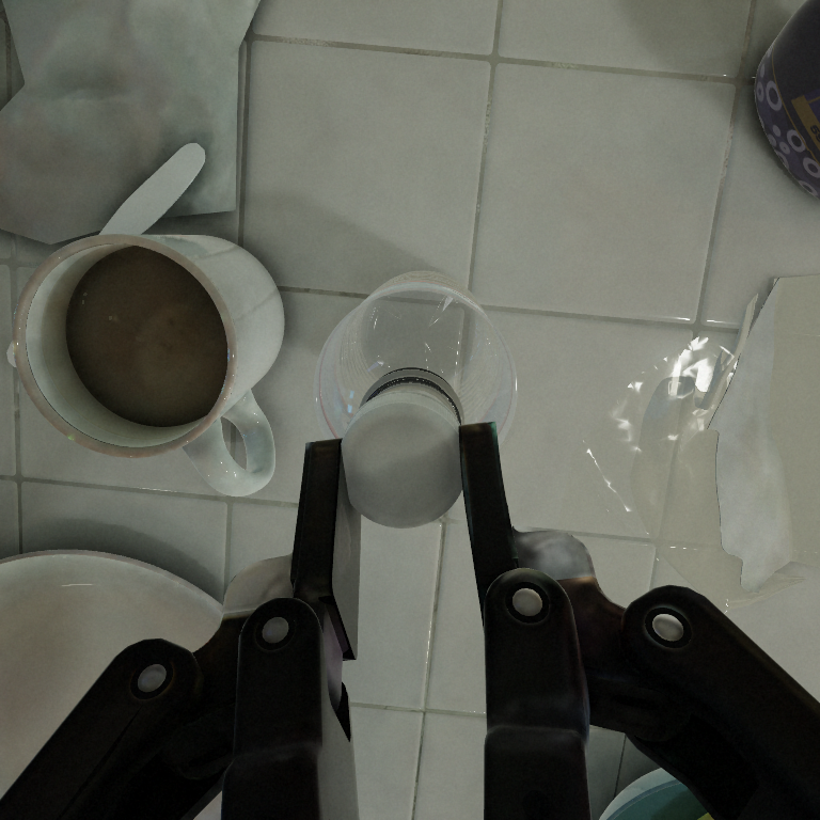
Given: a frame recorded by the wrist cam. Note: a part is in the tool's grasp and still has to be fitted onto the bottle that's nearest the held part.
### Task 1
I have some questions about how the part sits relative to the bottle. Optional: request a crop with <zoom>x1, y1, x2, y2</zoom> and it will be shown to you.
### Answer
<zoom>280, 300, 540, 560</zoom>
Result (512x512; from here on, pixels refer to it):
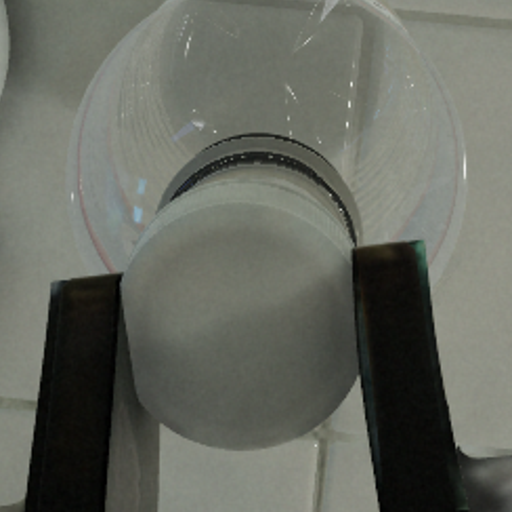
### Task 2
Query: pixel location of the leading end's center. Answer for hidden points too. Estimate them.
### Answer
(244, 299)
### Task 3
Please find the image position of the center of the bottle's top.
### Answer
(254, 262)
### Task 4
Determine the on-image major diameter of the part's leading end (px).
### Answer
245
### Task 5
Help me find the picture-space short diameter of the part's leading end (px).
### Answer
237
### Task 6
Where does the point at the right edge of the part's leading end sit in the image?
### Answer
(367, 300)
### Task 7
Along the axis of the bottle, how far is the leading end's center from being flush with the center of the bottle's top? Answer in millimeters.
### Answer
Unclear when looking along the axis: roughly 11 to 31 mm. A side view would settle it.
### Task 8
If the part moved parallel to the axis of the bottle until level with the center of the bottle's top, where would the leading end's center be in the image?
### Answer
(253, 237)
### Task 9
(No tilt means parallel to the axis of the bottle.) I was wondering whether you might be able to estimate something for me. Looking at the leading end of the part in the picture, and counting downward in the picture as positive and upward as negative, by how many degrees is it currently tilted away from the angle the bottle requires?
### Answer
+2°
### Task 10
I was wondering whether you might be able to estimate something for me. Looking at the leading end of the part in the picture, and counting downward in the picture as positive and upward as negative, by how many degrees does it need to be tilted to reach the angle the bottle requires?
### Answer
-2°
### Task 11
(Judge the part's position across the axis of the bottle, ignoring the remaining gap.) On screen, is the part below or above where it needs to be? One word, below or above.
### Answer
above
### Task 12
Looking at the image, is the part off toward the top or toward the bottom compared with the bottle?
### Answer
It's off toward the top of the image.
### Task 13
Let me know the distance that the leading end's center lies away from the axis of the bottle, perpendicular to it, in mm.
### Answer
3
